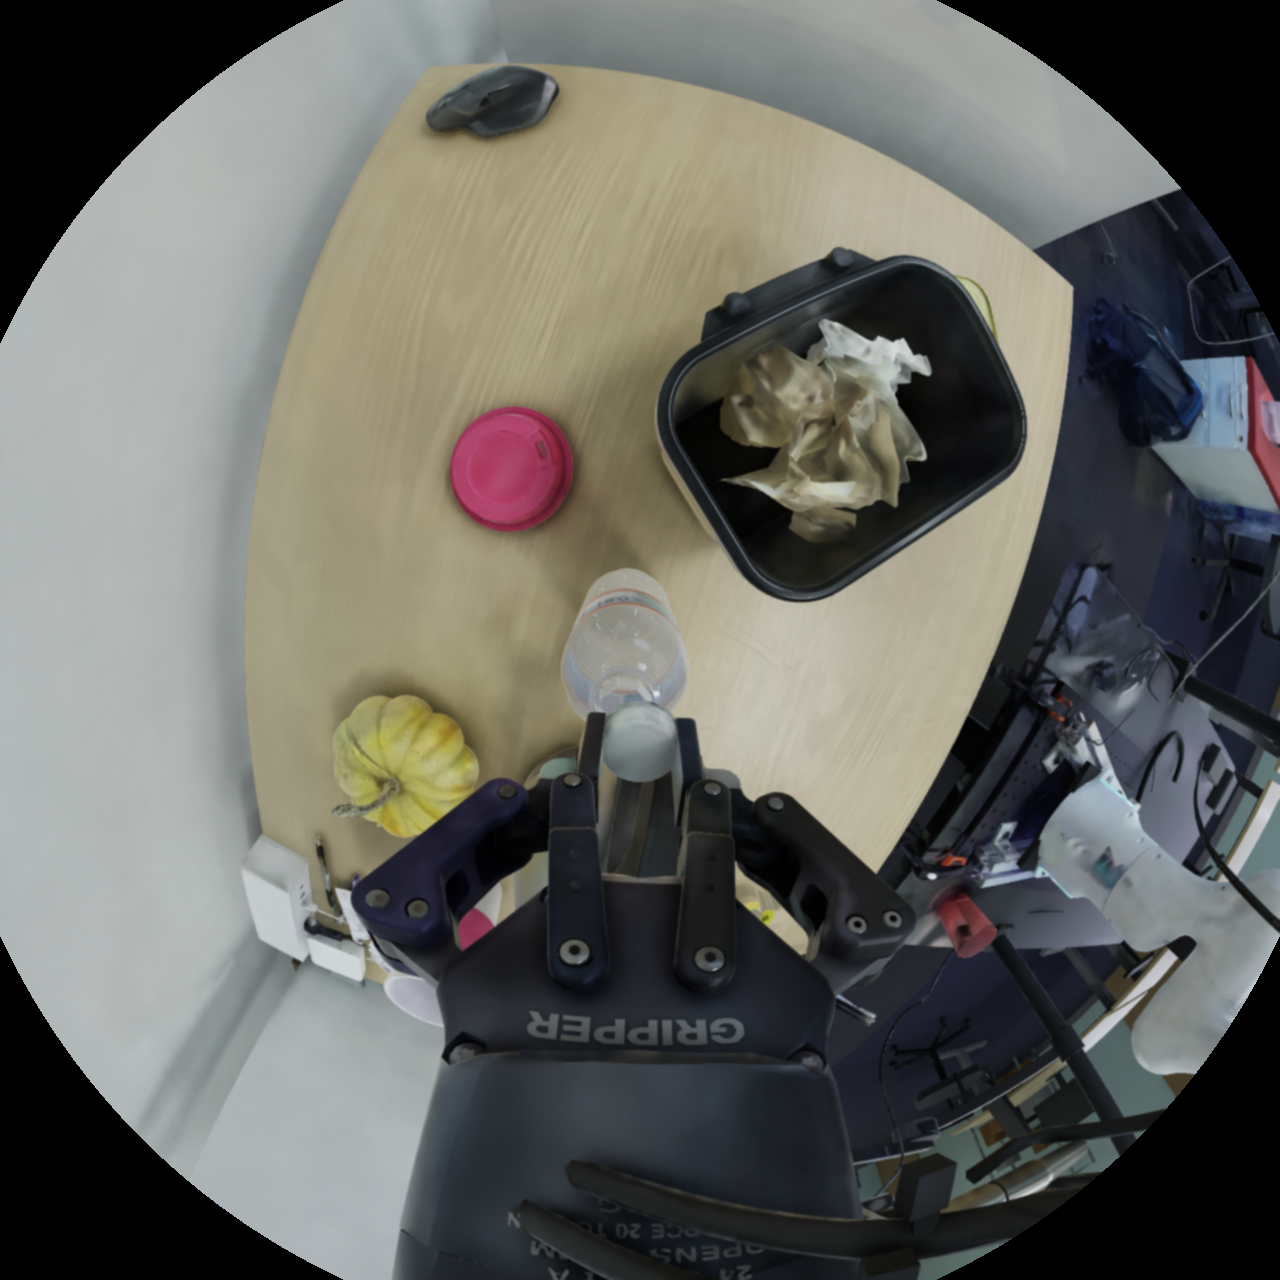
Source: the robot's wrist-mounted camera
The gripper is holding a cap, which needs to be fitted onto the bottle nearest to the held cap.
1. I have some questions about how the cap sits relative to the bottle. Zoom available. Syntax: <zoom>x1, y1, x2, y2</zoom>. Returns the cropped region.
<zoom>570, 640, 730, 800</zoom>
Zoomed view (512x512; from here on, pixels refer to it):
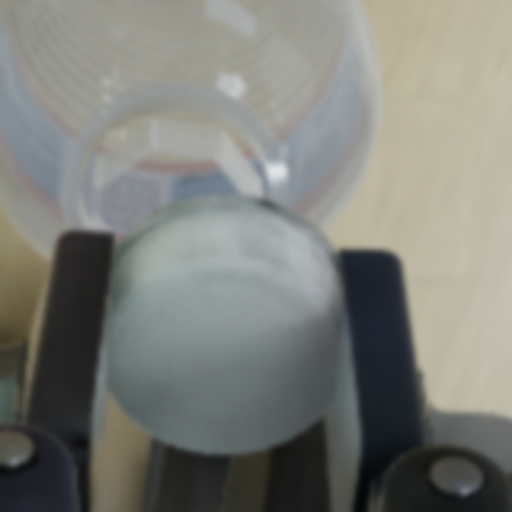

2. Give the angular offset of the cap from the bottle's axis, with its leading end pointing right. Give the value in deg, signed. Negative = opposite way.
1.2
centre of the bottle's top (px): (173, 225)
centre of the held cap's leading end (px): (224, 299)
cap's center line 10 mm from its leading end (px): (224, 350)
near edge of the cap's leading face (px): (223, 192)
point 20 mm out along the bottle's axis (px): (172, 298)
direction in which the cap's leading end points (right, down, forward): [0.00, -0.40, 0.92]
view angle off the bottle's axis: 25.0 deg
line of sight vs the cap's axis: 34.6 deg
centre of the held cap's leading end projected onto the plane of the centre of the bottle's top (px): (221, 227)
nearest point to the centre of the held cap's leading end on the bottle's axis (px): (172, 297)
